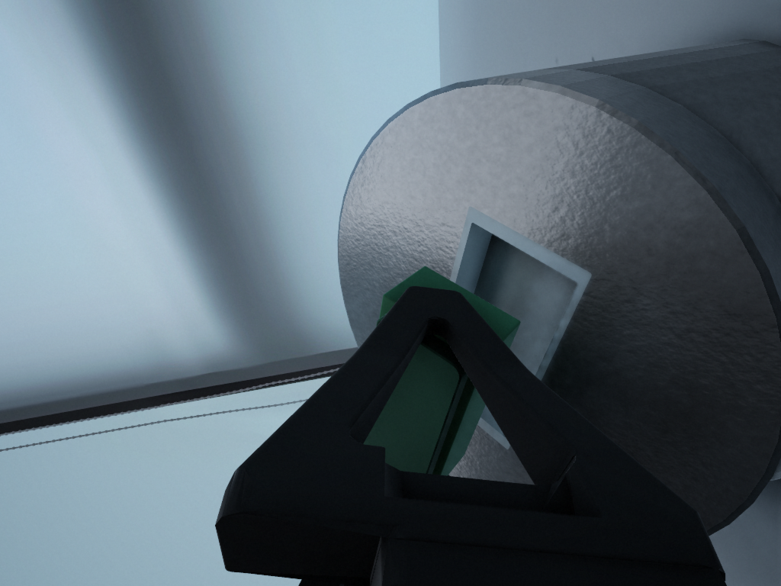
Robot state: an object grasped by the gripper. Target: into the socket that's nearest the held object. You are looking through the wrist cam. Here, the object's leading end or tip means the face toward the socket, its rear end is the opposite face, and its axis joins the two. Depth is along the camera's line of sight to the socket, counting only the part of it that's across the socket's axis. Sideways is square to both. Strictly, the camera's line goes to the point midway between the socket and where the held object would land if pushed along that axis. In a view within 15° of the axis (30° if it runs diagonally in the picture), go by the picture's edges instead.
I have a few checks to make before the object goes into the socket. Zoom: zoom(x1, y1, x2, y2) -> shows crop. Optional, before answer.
zoom(260, 90, 660, 490)
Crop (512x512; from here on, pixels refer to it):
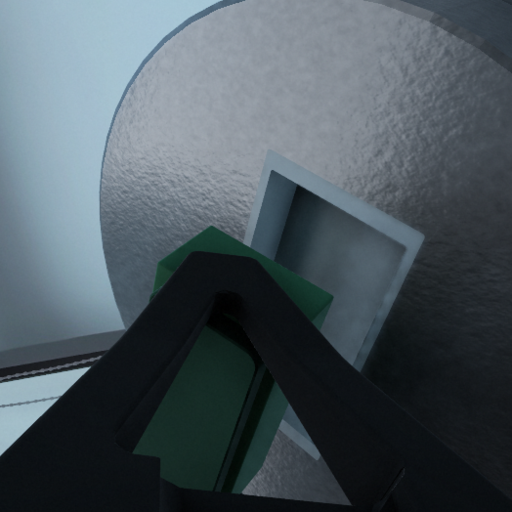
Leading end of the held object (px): [238, 356]
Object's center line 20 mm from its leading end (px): [190, 404]
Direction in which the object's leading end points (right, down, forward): [0.62, -0.43, 0.66]
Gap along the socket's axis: 15 mm
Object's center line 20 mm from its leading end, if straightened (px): [182, 396]
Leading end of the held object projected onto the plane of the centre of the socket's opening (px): [276, 330]

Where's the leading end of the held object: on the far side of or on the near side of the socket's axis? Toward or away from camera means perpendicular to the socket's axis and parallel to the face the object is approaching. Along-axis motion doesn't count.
Far side

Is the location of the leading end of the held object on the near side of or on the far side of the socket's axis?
Far side

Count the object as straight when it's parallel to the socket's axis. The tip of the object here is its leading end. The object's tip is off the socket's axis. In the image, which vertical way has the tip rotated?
Up

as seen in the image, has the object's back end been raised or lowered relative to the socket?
it's been lowered.

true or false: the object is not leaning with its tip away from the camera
false

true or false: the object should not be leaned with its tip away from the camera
true

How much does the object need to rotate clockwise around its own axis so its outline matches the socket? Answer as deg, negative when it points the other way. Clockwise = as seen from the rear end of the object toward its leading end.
-1

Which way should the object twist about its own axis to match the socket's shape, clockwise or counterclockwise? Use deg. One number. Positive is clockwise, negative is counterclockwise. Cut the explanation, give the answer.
-1
